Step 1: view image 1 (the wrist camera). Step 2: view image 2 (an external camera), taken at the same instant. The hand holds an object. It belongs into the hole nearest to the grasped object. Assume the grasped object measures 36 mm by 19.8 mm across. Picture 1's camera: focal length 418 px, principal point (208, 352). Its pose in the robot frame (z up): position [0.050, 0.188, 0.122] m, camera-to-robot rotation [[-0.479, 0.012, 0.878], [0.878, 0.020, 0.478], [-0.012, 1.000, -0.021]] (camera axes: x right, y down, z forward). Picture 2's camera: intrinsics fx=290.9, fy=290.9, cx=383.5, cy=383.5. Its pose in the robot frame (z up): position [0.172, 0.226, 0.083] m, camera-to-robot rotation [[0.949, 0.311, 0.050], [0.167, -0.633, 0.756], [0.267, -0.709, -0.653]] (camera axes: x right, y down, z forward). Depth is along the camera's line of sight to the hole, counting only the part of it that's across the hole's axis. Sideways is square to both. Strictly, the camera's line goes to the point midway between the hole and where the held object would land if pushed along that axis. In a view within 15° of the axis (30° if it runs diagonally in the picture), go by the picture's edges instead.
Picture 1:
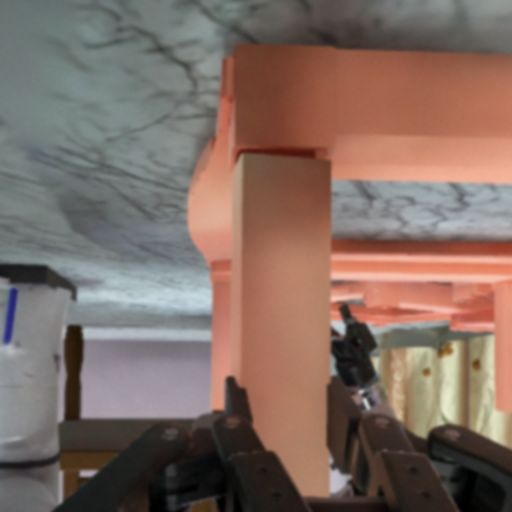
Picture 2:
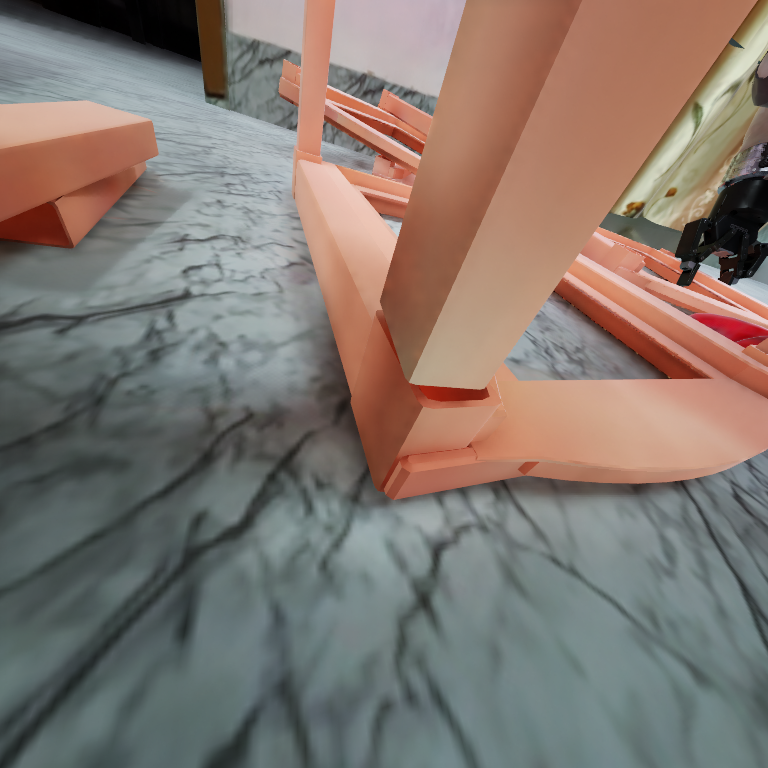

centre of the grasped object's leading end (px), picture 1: (280, 168)
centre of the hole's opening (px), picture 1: (279, 161)
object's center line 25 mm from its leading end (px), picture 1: (279, 230)
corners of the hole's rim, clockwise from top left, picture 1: (237, 147), (331, 149), (316, 173), (232, 171)
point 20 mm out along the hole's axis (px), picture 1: (279, 209)
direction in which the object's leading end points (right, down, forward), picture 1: [0.01, -1.00, 0.02]
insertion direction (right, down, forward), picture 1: [0.01, -1.00, 0.02]
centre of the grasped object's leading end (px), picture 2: (426, 338)
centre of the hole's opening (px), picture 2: (432, 352)
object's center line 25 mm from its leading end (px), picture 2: (470, 238)
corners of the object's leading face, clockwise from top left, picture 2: (378, 297), (438, 308), (487, 390), (407, 384)
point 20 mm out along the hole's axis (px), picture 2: (464, 285)
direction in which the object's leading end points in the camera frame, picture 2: [-0.27, 0.71, 0.65]
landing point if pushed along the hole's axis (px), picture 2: (419, 353)
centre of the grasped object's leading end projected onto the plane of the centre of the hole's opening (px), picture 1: (280, 156)
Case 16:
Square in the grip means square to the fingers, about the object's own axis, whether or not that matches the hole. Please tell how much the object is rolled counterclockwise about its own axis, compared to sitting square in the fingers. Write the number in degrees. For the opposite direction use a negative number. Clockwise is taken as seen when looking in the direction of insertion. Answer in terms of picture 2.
-7
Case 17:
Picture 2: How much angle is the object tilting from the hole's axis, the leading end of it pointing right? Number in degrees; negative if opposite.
0
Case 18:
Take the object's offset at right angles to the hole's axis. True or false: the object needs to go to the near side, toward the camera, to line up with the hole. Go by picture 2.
False
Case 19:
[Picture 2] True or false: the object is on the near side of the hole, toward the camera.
True
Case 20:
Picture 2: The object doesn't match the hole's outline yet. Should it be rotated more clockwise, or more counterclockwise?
It should be rotated more counterclockwise.
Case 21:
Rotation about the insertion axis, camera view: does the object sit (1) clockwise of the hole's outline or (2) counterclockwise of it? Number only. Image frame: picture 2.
1
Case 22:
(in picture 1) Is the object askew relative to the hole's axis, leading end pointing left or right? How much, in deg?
0°
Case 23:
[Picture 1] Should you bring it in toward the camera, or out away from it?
Out away from it
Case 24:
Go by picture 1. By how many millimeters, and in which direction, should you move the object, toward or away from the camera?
4.4 mm away from the camera
